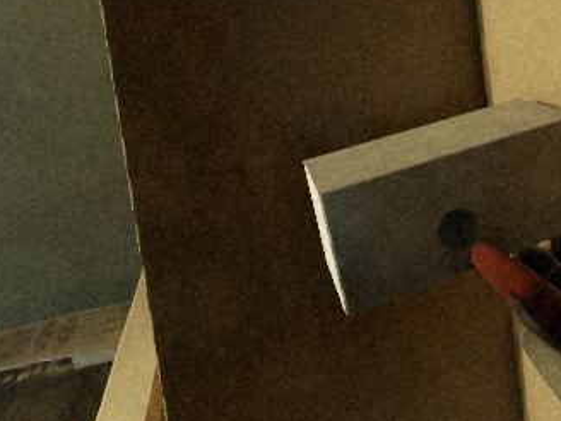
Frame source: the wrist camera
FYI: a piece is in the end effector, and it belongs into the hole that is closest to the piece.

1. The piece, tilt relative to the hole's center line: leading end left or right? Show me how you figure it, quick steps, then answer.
Leading end at (482, 254)
30 mm back along its center line: (524, 289)
If it were straight, that would be at (518, 289)
The difference has a component of 5.6 px right
At about 3.52 px/mm, that's 5.6 / 3.52 = 1.6 mm
Its back end leans asin(1.6 / 30) = 3° that way, so its leading end points left
Final answer: Left

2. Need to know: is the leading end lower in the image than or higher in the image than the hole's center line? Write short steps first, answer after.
Leading end at (482, 254), hole at (457, 230)
Gap along the axis ≈ 6.0 mm
Pushed straight in, it lands at (476, 247)
Its miss has a component of 20.3 px down in the image
Scale that way ≈ 3.22 px/mm
Offset = 20.3 / 3.22 = 6.3 mm
Final answer: Lower
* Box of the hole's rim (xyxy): [437, 209, 477, 251]
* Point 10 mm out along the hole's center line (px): (467, 239)
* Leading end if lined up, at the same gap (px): (463, 235)
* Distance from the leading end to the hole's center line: 8.8 mm
